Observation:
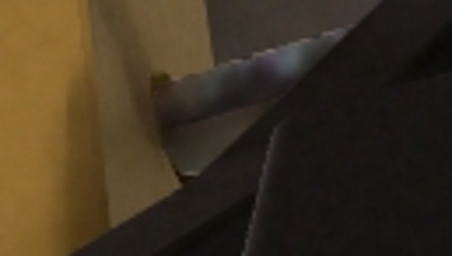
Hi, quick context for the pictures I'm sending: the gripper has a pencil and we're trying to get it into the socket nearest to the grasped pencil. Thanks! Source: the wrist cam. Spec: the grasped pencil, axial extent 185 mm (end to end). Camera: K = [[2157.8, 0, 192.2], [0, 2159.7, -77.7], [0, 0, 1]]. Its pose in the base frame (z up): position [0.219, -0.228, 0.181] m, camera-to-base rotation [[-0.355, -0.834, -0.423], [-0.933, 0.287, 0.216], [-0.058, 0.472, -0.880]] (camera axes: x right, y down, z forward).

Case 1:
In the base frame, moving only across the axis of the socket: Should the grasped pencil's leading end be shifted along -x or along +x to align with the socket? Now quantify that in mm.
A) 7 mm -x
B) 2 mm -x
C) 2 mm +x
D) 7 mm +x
B

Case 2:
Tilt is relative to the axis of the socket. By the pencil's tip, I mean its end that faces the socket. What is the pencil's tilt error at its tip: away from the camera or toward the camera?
The tip is off by 6.5° away from the camera.

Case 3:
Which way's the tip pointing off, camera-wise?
Away from the camera.

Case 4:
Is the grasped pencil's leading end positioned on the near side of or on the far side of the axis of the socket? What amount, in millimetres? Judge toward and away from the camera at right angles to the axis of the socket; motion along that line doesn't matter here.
5 mm to the near side

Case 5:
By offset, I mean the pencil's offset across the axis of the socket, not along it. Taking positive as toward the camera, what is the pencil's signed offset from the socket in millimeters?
+5 mm

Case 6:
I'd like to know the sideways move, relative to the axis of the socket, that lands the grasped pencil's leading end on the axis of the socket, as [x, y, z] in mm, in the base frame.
[-2.4, 0.0, -4.1]

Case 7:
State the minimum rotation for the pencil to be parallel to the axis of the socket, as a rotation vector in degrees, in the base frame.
[5, 0, -4]

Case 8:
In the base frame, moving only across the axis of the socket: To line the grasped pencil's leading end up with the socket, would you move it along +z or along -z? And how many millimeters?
4 mm -z

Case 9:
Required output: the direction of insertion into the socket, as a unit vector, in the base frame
[0.00, 1.00, 0.00]
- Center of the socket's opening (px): (174, 129)
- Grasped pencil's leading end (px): (171, 130)
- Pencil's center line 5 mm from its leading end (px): (234, 111)
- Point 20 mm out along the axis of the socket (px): (430, 55)

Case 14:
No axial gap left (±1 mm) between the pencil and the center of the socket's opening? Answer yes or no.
Yes
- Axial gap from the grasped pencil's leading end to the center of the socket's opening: 1 mm
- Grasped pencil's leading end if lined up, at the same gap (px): (187, 125)
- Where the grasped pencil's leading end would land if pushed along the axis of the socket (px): (159, 133)
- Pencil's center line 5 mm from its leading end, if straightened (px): (236, 111)
